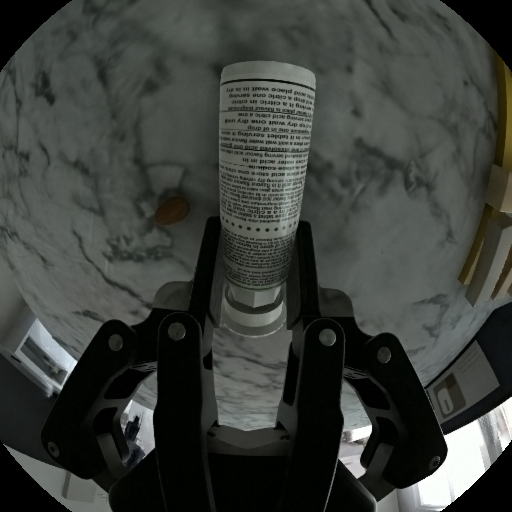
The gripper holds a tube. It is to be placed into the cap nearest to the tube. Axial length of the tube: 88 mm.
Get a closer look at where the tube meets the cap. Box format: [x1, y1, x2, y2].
[100, 120, 380, 400]
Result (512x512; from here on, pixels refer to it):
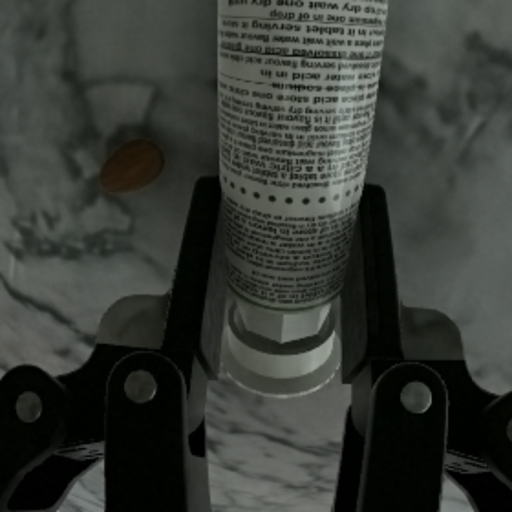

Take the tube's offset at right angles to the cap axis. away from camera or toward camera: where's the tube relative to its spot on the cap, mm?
toward camera, 1.6 mm

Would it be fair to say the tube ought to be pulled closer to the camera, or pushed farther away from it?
pushed

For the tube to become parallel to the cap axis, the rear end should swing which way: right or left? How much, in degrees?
0°

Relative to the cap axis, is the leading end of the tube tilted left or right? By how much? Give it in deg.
0°

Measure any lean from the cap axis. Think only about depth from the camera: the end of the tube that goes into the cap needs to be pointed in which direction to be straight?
Toward the camera
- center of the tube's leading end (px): (283, 308)
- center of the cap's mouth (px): (281, 315)
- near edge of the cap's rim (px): (280, 350)
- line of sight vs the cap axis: 48°
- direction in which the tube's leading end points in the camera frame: [-0.05, 0.81, 0.59]
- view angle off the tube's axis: 45°
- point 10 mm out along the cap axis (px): (283, 285)
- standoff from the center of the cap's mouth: 4.1 mm
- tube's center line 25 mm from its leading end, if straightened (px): (288, 221)
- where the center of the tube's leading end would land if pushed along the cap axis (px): (282, 319)
